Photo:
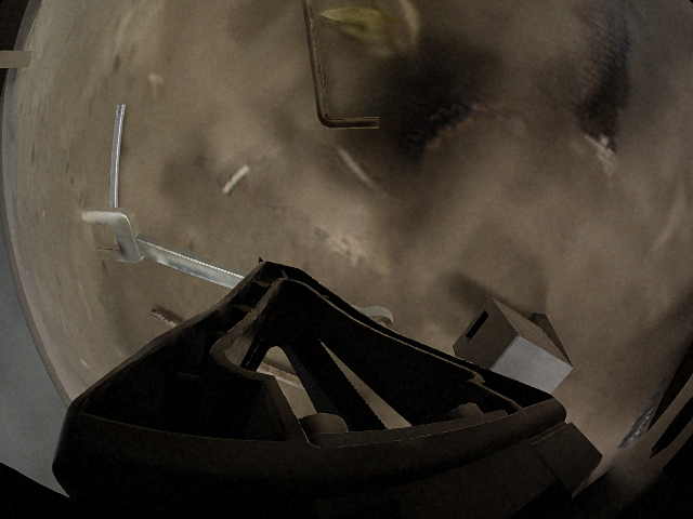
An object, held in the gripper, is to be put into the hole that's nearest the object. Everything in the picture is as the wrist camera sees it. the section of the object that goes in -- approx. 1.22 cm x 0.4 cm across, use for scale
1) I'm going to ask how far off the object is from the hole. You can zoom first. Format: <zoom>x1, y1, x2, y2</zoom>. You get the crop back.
<zoom>350, 290, 510, 450</zoom>
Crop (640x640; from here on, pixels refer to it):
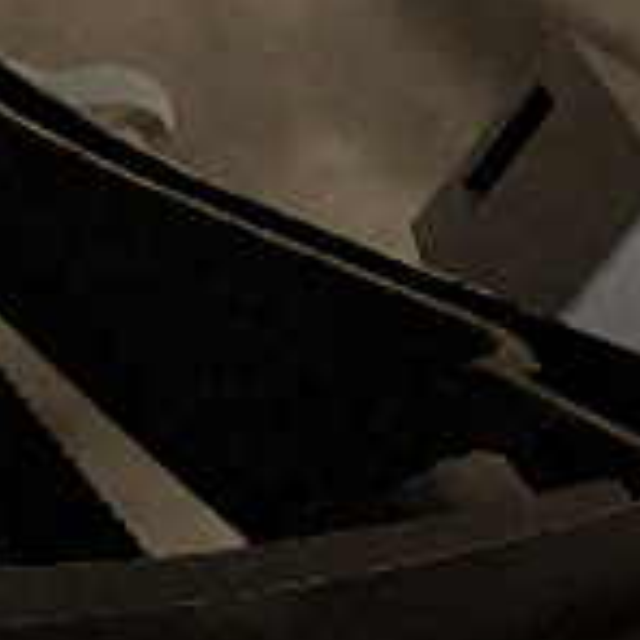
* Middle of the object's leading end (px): (161, 149)
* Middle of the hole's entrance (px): (507, 145)
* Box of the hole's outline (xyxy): [460, 79, 556, 212]
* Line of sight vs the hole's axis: 60°
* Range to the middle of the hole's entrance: 11.8 cm
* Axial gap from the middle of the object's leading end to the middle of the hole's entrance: 32.0 mm
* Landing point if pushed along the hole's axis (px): (450, 292)
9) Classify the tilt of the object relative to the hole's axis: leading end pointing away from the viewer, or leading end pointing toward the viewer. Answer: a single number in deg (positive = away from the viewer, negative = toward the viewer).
14
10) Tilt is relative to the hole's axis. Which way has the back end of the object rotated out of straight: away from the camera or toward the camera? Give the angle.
Toward the camera, 14°
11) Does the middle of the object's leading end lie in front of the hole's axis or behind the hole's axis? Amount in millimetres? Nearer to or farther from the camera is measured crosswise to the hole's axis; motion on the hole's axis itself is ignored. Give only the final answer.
3.7 mm in front
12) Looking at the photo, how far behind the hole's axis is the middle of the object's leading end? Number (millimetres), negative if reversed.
-3.7
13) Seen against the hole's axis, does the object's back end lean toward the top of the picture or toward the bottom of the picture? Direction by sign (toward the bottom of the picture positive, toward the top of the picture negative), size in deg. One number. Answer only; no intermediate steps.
10
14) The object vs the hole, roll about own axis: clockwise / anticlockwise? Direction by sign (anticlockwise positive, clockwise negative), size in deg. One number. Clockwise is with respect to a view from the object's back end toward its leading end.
-15
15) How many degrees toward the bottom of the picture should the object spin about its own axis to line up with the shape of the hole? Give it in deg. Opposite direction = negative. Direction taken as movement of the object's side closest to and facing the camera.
-15
